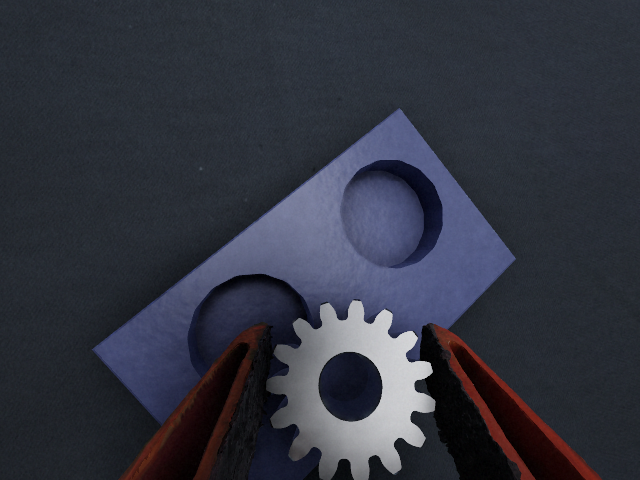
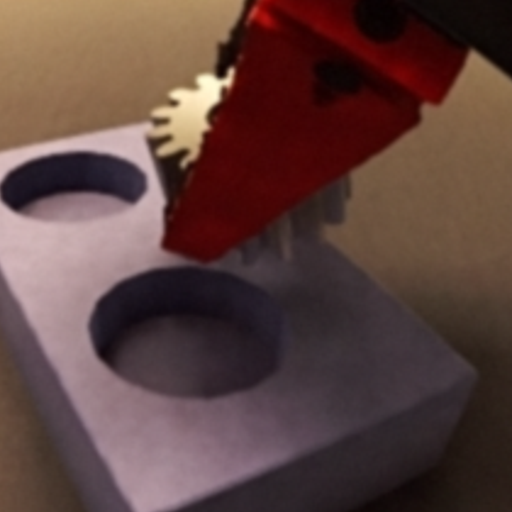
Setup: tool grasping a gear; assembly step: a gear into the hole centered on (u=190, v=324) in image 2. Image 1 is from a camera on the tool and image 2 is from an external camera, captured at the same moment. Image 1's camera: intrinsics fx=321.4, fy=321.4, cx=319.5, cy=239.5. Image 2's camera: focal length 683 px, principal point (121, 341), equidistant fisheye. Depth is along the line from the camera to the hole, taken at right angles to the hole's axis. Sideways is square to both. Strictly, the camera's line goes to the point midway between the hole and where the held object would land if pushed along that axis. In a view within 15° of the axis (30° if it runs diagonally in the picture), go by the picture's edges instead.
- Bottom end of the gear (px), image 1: (344, 375)
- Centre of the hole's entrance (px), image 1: (253, 336)
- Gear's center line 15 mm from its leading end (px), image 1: (347, 380)
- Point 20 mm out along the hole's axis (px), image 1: (253, 350)
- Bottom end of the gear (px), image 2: (260, 202)
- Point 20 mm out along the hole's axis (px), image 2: (195, 247)
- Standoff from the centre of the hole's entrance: 16.1 mm
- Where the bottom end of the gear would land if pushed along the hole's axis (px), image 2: (254, 259)
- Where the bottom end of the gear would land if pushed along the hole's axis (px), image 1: (332, 360)
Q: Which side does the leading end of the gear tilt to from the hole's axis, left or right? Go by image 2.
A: Right
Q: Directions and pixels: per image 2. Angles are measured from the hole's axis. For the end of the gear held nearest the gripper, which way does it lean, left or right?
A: left
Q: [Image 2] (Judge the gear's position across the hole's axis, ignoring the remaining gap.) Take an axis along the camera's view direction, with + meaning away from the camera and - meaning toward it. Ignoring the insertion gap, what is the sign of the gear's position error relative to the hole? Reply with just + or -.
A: +
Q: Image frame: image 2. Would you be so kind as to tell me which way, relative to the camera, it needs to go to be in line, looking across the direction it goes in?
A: Toward the camera
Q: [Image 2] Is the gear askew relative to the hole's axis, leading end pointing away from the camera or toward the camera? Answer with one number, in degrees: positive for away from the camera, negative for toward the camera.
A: +11
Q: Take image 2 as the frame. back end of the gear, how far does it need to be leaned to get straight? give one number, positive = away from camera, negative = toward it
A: +11°
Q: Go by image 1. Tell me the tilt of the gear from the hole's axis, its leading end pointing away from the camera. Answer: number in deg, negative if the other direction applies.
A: +17
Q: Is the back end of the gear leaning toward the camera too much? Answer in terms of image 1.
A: Yes
